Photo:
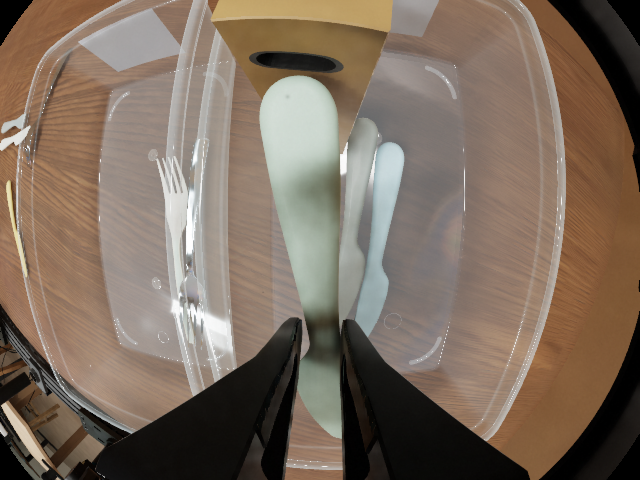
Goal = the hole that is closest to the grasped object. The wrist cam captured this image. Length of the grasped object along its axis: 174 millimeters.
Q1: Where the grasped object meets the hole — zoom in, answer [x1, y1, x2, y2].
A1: [140, 20, 470, 350]
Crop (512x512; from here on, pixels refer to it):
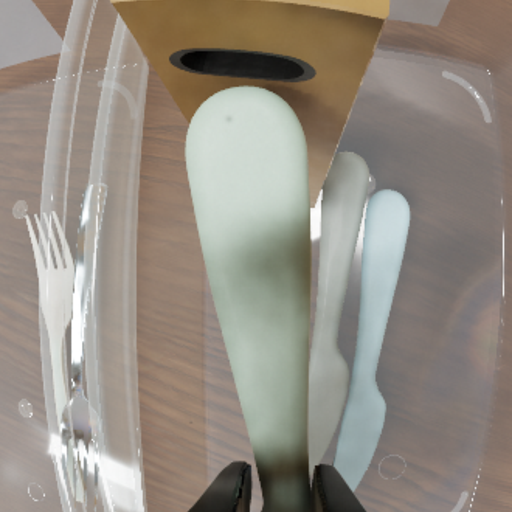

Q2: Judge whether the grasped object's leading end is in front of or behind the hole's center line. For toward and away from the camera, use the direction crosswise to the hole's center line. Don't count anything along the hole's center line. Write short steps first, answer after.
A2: Leading end at (237, 87), hole at (240, 64)
Gap along the axis ≈ 4.1 mm
Pushed straight in, it lands at (241, 70)
Its miss has a component of 5.2 px away from the viewer
Scale that way ≈ 2.5 px/mm
Offset = 5.2 / 2.5 = 2.1 mm
Answer: behind

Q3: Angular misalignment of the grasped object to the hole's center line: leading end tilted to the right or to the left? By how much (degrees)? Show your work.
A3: Leading end at (237, 87)
50 mm back along its center line: (268, 342)
If it were straight, that would be at (191, 353)
The difference has a component of 78.2 px to the right
At about 5.27 px/mm, that's 78.2 / 5.27 = 14.8 mm
Its back end leans asin(14.8 / 50) = 17° that way, so its leading end points to the left
Answer: left, 17°

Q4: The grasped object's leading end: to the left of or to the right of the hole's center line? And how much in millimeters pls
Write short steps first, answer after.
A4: Leading end at (237, 87), hole at (240, 64)
Gap along the axis ≈ 4.1 mm
Pushed straight in, it lands at (241, 70)
Its miss has a component of 1.7 px to the right
Scale that way ≈ 5.38 px/mm
Offset = 1.7 / 5.38 = 0.3 mm
Answer: right, 0.3 mm

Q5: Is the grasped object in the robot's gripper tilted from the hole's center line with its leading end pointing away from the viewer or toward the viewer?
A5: toward

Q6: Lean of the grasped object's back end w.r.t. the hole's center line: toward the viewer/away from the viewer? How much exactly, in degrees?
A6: away, 8°

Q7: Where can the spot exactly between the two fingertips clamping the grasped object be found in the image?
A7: (280, 483)

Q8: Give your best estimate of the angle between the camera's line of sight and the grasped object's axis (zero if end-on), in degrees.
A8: 72°

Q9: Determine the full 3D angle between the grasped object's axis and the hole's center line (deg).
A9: 19°
